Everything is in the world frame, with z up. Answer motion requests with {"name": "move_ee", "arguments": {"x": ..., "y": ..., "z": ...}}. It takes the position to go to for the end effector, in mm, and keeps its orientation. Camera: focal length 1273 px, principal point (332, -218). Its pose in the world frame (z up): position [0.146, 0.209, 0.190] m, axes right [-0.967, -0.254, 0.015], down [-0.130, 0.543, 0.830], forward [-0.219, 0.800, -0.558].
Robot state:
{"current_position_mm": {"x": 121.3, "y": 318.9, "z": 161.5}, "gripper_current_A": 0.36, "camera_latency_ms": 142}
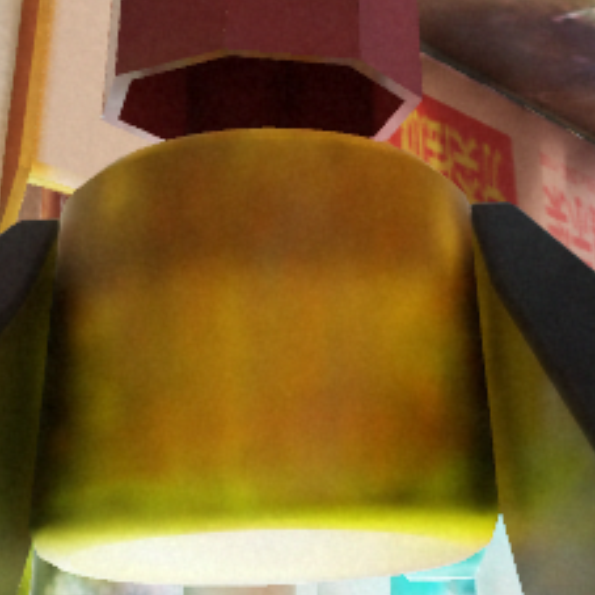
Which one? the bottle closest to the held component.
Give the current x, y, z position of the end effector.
{"x": 121.3, "y": 318.9, "z": 161.5}
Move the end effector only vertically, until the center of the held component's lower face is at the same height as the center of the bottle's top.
{"name": "move_ee", "arguments": {"x": 121.3, "y": 318.9, "z": 153.7}}
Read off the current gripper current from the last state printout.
0.36 A
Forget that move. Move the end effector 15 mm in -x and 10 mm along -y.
{"name": "move_ee", "arguments": {"x": 106.3, "y": 308.9, "z": 161.5}}
